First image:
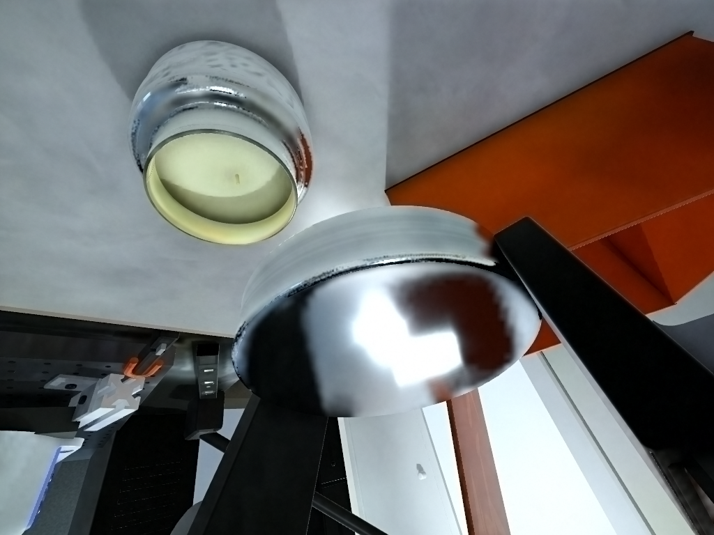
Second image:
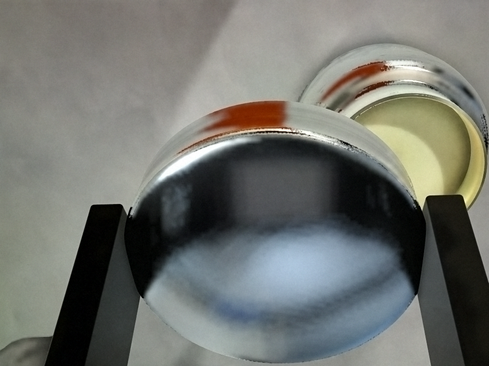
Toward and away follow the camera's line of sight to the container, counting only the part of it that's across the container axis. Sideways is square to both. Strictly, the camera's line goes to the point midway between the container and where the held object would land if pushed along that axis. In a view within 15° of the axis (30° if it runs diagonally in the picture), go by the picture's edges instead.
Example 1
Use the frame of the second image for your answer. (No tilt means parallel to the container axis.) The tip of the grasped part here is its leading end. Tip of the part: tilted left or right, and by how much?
Right by 3°
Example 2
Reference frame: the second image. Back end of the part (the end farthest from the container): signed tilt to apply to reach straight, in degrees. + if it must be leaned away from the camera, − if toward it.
-10°
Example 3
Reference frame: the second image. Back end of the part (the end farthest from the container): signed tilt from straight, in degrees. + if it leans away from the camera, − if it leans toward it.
10°
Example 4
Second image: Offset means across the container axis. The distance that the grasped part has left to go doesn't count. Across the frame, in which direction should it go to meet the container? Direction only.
right
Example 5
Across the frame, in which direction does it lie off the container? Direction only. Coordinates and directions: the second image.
left
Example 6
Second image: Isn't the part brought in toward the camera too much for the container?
Yes
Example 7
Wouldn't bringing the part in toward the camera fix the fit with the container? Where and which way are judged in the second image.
No
